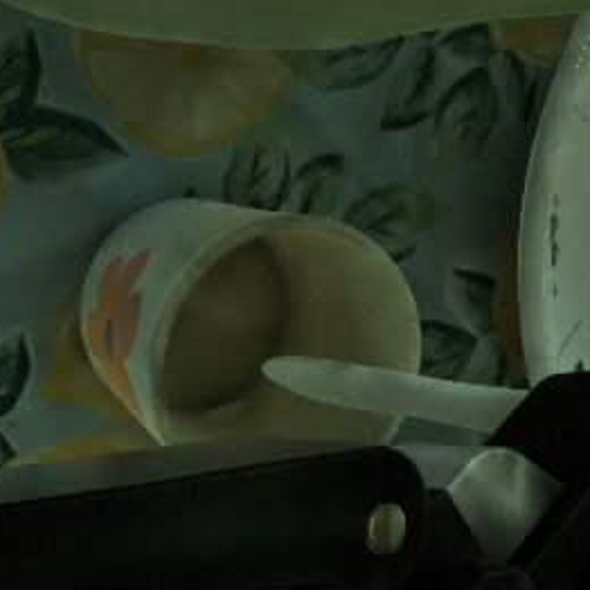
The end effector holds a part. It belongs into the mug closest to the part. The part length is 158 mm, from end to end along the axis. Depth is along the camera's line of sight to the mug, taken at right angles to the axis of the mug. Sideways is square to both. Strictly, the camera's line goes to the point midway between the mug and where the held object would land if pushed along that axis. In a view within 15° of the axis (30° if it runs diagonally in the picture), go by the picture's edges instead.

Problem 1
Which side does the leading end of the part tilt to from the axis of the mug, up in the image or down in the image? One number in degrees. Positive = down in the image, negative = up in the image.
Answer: 9
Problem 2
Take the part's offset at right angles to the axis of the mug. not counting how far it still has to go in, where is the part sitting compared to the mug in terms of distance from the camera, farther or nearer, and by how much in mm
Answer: nearer, 12.0 mm
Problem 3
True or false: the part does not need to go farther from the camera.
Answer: False
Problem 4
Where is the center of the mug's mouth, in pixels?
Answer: (294,366)
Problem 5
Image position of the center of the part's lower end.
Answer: (265,370)
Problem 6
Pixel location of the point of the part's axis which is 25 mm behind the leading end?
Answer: (310,377)
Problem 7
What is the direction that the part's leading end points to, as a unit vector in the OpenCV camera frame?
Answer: [-0.37, -0.07, 0.93]
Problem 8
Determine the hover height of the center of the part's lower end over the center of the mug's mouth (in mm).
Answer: 9.7
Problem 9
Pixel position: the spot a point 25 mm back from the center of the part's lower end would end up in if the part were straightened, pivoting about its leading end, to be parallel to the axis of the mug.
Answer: (305,393)
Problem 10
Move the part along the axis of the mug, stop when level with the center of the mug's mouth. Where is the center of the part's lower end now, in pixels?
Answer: (251,362)
